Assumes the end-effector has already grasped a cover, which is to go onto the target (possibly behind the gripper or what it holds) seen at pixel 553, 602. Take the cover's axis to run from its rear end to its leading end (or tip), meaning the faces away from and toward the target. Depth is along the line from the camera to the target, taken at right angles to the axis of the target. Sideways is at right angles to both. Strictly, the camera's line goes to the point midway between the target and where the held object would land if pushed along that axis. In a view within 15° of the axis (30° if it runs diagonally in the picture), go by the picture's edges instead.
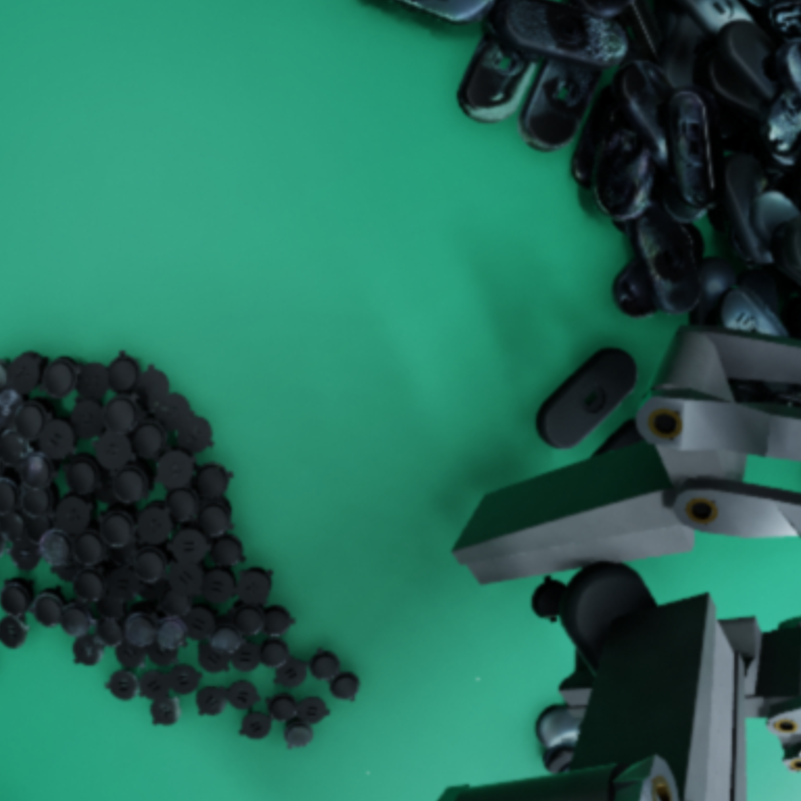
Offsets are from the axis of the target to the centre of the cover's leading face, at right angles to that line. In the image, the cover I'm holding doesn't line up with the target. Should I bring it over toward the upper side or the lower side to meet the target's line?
lower

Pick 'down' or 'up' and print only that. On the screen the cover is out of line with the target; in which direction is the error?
up

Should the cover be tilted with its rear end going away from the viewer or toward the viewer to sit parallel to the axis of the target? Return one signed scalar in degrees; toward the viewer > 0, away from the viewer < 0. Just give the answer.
-5
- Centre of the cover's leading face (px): (625, 642)
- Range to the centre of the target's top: 18.5 cm
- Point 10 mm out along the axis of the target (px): (570, 617)
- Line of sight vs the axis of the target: 35 deg
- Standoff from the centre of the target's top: 34.8 mm
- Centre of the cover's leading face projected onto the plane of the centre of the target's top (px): (560, 587)
